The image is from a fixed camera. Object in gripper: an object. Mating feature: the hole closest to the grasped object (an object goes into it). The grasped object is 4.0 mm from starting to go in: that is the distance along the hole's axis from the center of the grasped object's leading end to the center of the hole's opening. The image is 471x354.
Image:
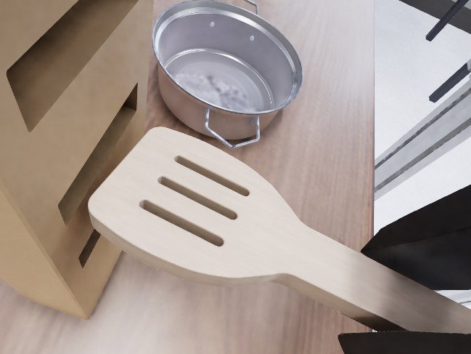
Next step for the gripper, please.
Swing the object's rear end 4° toward the top of the picture and 6° further from the camera, pivoting on its leading end. Turn it 3° anticlockwise, as seen from its rear end. Shift the object 3.4 mm toward the top of the picture and 6.0 mm nearer to the camera. Then guide it straight in.

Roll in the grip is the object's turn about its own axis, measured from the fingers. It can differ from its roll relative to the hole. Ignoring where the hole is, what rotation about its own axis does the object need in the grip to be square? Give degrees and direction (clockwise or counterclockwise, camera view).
10° counterclockwise

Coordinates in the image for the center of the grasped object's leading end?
(121, 169)

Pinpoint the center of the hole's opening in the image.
(104, 149)

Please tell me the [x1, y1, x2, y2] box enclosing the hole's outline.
[57, 81, 137, 227]

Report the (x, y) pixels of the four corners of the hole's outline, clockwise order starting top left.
(137, 81), (136, 110), (66, 227), (57, 205)

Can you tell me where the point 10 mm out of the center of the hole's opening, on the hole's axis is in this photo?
(140, 163)

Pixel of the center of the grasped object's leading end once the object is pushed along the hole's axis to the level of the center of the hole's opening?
(108, 164)

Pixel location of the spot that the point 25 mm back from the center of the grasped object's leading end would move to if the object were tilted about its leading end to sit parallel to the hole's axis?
(201, 201)
